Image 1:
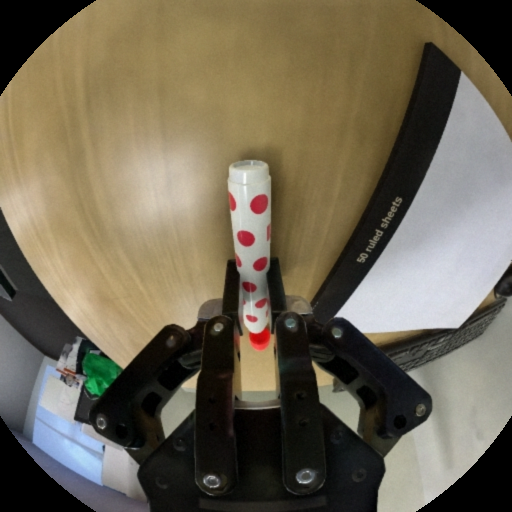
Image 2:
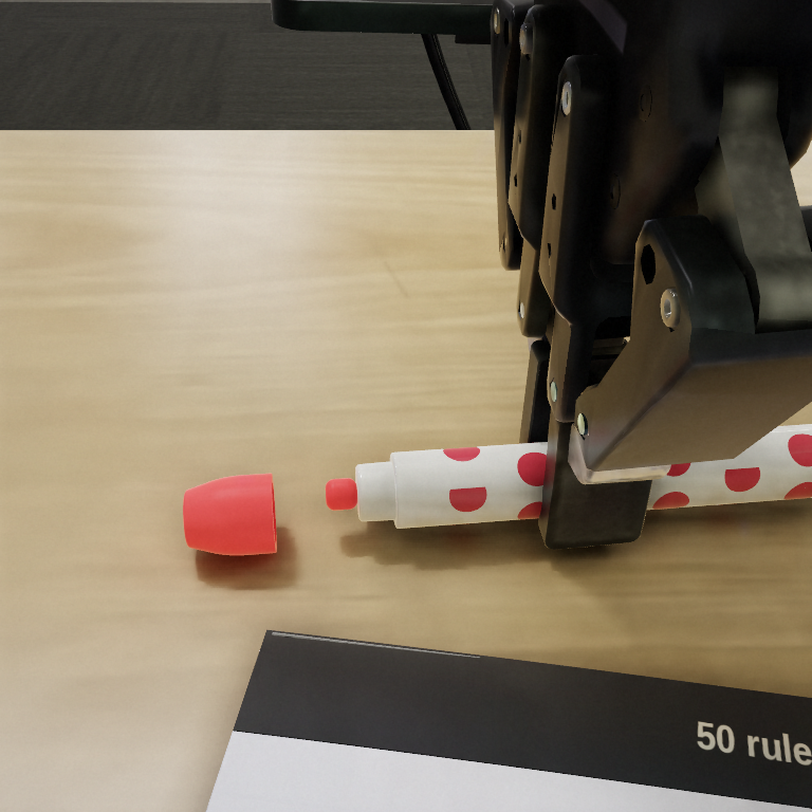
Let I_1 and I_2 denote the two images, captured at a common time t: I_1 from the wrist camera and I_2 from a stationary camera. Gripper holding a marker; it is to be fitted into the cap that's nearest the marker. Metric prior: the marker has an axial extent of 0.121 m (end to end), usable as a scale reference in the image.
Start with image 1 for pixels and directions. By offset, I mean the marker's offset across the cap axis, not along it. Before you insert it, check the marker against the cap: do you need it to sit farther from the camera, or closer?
Farther
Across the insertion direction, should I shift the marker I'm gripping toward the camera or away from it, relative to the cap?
I should shift it away from the camera.
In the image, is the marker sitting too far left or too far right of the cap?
Left
